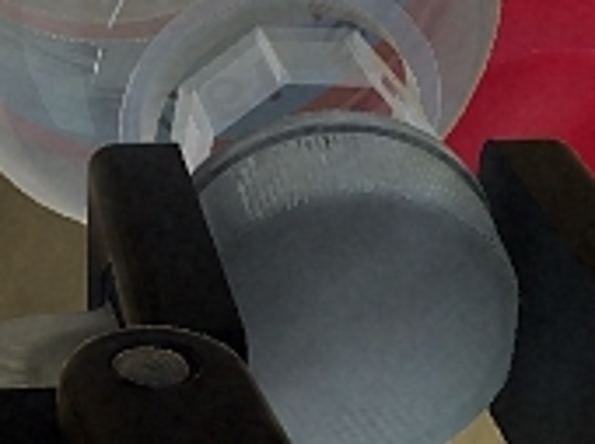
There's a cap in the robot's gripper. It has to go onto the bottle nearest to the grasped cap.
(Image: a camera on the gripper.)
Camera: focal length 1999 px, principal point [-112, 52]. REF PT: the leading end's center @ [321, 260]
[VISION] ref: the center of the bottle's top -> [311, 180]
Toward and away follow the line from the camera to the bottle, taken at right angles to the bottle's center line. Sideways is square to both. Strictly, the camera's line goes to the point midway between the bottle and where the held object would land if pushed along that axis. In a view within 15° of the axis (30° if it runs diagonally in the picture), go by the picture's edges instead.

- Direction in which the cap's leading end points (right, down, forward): [0.01, -0.43, 0.90]
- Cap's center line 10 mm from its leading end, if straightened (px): [355, 328]
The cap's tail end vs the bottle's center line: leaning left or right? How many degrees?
Left, 4°
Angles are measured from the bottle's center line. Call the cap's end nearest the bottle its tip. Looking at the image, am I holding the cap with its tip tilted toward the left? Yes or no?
No
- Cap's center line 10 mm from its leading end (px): [344, 325]
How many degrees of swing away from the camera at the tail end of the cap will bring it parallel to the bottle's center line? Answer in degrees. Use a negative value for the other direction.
4
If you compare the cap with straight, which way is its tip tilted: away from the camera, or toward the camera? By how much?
Away from the camera, 4 degrees
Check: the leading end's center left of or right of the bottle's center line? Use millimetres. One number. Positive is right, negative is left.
-2.3
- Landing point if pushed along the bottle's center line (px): [288, 191]
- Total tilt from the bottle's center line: 5°
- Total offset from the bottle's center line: 2.3 mm
